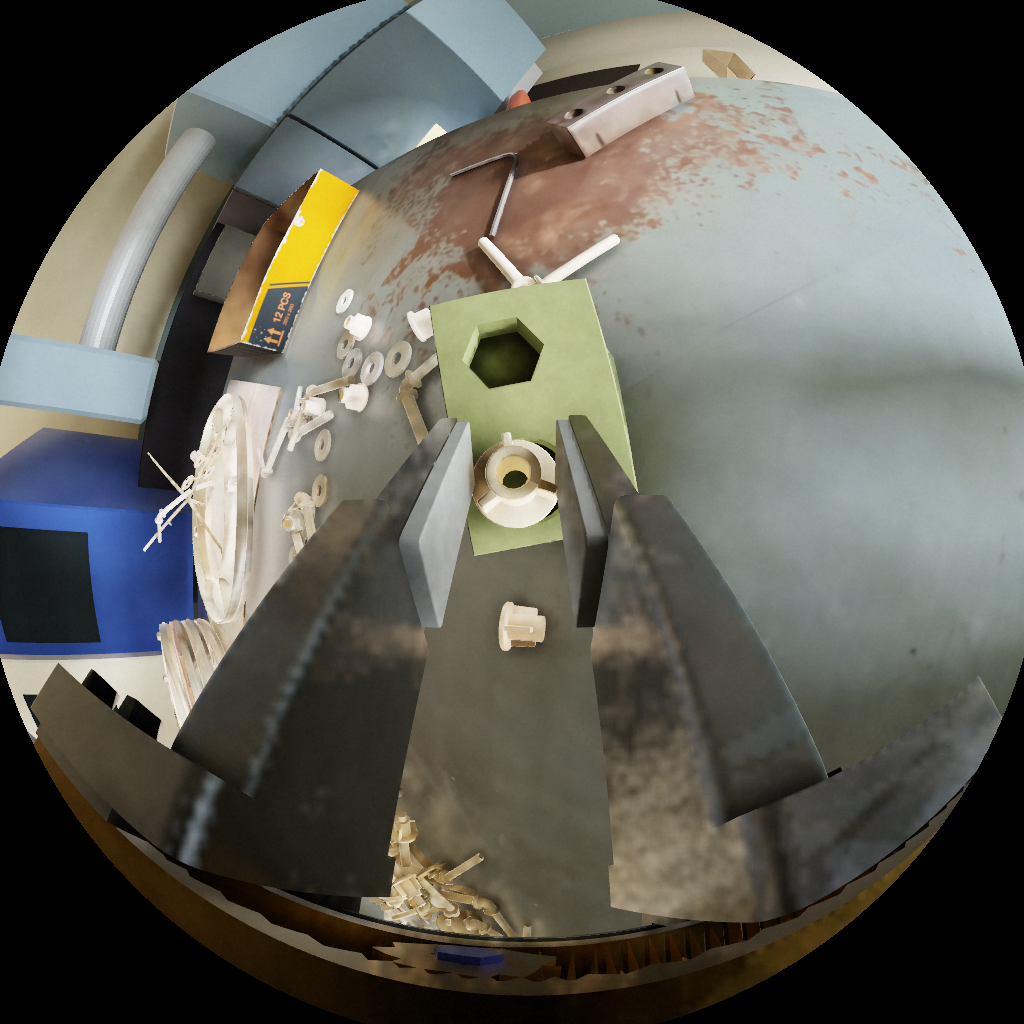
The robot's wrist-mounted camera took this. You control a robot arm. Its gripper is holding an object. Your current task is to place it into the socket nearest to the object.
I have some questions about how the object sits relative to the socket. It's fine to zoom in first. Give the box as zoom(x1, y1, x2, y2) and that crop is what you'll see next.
zoom(430, 370, 660, 600)
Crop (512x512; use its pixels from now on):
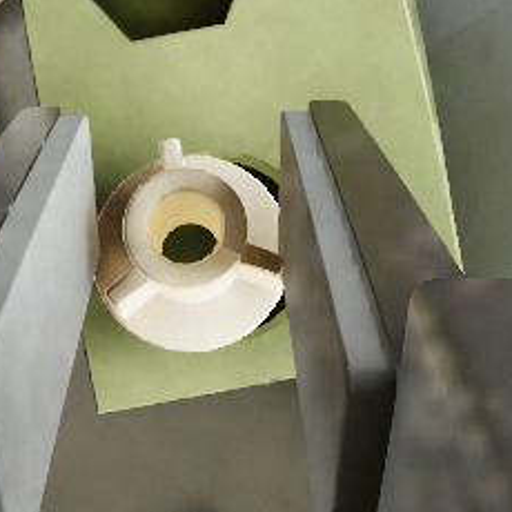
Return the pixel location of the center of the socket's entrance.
(220, 247)
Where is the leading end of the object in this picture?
(190, 254)
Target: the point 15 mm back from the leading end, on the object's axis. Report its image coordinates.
(186, 232)
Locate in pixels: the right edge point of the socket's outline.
(317, 247)
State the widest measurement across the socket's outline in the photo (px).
195 px
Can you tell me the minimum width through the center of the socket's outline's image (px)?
192 px
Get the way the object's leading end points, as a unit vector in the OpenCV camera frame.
[0.04, 0.07, 1.00]
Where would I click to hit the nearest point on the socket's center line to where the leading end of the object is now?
(221, 246)
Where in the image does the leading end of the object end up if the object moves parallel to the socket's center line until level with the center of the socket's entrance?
(191, 254)
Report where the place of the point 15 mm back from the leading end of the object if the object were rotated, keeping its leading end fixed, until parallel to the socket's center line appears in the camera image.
(187, 251)
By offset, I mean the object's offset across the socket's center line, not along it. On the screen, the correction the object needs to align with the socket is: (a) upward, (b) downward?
(a) upward
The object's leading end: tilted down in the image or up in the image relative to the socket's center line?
Down
